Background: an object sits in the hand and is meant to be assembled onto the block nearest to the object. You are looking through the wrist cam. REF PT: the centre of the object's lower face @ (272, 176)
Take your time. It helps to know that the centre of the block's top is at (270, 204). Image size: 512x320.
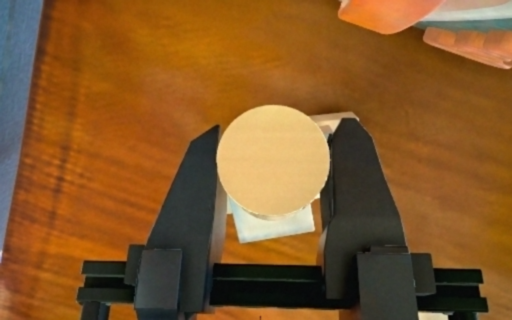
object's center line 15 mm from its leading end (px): (272, 168)
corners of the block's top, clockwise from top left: (223, 176), (303, 162), (315, 231), (239, 244)
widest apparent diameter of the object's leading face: 89 px
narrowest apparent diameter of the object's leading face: 87 px
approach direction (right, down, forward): [0.02, -0.32, 0.95]
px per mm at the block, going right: 2.6
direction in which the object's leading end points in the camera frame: [0.04, 0.19, 0.98]
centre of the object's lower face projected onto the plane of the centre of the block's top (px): (272, 159)
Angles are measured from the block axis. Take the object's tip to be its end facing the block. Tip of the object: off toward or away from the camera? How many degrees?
Away, 29°
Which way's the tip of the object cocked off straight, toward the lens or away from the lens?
Away
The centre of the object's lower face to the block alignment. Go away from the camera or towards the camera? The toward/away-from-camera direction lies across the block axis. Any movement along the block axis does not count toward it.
away
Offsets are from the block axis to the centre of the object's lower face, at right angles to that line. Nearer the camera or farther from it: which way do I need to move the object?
Farther from it.
